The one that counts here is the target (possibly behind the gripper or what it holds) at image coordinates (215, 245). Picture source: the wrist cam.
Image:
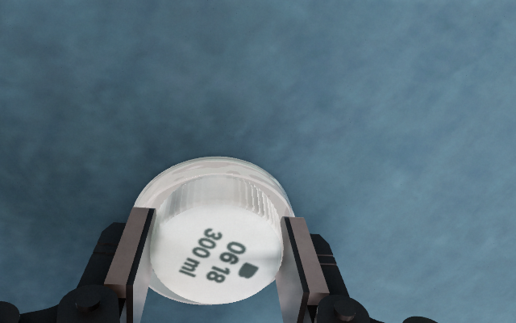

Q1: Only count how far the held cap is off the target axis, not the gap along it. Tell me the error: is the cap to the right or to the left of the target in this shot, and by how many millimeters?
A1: To the right, 2 millimeters
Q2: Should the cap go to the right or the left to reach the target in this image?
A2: The left
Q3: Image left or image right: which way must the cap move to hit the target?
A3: Image left
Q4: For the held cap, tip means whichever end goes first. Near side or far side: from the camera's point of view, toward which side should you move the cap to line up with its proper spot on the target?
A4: Far side
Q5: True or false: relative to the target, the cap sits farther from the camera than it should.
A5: False
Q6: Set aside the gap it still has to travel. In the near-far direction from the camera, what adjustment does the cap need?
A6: Move it farther from the camera.
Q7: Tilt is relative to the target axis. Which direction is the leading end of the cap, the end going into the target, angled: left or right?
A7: right
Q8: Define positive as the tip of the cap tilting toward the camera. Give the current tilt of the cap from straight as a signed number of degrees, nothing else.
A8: -2
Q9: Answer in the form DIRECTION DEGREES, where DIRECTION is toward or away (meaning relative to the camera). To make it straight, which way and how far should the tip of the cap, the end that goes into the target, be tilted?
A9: toward 2
